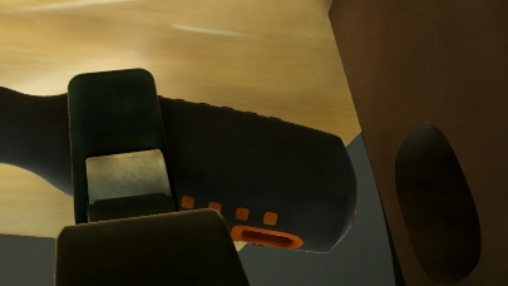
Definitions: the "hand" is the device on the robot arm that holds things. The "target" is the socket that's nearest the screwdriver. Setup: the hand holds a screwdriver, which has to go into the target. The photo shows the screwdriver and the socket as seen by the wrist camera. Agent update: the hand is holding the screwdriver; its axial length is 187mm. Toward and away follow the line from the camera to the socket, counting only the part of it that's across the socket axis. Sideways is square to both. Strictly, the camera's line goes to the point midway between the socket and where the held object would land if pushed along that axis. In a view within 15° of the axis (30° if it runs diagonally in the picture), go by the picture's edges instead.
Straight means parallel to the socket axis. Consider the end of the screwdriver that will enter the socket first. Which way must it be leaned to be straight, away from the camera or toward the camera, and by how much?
Away from the camera, 2.4°

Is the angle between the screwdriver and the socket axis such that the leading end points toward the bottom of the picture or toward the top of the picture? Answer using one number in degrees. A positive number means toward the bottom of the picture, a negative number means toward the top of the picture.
10.6

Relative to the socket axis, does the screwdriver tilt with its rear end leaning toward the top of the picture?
Yes

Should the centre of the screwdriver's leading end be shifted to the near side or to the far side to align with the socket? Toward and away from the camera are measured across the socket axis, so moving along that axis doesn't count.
Near side

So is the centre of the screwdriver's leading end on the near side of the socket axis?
No
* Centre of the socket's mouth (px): (430, 201)
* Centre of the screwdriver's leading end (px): (353, 198)
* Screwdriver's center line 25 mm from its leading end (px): (252, 177)
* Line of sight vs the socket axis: 64.3°
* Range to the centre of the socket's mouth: 14.3 cm
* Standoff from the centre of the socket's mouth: 16.7 mm
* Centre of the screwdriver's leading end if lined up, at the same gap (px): (359, 200)
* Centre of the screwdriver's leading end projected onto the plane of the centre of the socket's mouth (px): (422, 199)
